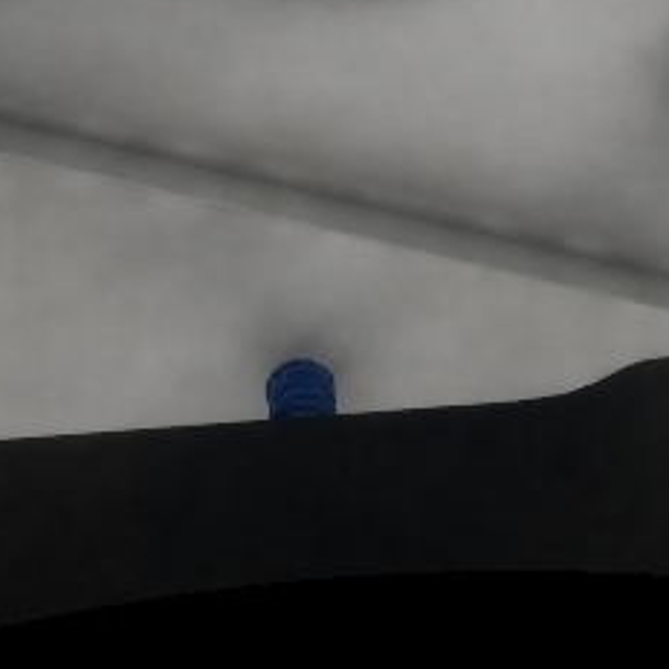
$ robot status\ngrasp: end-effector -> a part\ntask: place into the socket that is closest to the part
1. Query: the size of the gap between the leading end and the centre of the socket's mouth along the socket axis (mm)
3.1 mm

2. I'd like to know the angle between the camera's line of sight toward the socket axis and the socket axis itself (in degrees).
30°

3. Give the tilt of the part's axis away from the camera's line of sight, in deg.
31°

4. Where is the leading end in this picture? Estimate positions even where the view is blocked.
[301, 385]

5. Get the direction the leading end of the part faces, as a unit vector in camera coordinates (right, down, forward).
[-0.04, -0.25, 0.97]

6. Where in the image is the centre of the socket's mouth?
[300, 391]

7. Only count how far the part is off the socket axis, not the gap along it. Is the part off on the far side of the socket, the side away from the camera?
No

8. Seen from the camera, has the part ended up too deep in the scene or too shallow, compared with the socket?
Too shallow

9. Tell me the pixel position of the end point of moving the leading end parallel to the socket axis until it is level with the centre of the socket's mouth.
[301, 373]

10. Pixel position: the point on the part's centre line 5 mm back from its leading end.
[302, 407]

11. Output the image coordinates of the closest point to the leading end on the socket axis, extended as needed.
[301, 404]
